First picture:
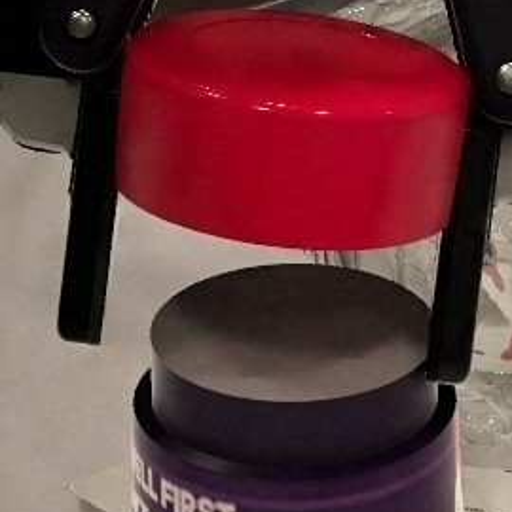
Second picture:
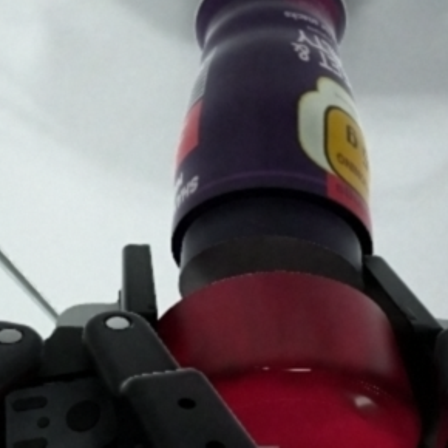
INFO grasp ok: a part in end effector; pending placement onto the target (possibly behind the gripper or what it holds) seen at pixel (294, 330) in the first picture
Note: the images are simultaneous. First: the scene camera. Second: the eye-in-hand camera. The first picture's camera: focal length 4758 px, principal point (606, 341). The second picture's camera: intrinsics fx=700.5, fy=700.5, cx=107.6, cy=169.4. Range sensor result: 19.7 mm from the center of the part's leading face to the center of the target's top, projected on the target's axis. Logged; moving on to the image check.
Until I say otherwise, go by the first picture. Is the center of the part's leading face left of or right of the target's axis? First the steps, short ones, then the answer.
Leading end at (284, 192), target at (294, 330)
Gap along the axis ≈ 19.7 mm
Pushed straight on, it lands at (285, 311)
Its miss has a component of 7.8 px left
Scale that way ≈ 6.83 px/mm
Offset = 7.8 / 6.83 = 1.1 mm
Final answer: left
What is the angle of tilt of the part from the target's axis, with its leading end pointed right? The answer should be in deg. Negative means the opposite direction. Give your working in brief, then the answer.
Leading end at (284, 192)
20 mm back along its center line: (299, 61)
If it were straight, that would be at (281, 68)
The difference has a component of 17.1 px right
At about 6.98 px/mm, that's 17.1 / 6.98 = 2.4 mm
Its back end leans asin(2.4 / 20) = 7° that way, so its leading end points left
Final answer: -7
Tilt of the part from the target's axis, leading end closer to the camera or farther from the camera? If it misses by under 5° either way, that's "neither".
closer
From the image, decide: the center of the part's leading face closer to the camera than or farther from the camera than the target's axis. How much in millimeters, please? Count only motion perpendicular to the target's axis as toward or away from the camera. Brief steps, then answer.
The first picture: leading end at (284, 192), target at (294, 330)
The second picture: leading end at (266, 356), target at (269, 292)
Let g be the gap along the axis, d the offset away from the first picture's camera, and s the offset to the right in the first picture
s ≈ -1.1 mm
In the first picture it looks 20.1 mm out along the axis: 0.88 g + 0.48 d = 20.1
In the second picture it looks 13.0 mm out along the axis: 0.83 g - 0.56 d + 0.06 s = 13.0
Solving: g = 19.7 mm, d = 5.8 mm
Final answer: farther, 5.8 mm
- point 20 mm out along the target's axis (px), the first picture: (292, 208)
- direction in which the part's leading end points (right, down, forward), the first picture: [-0.13, 0.93, 0.33]
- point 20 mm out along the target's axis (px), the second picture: (269, 371)
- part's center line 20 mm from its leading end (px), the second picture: (281, 445)
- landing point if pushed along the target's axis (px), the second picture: (266, 277)
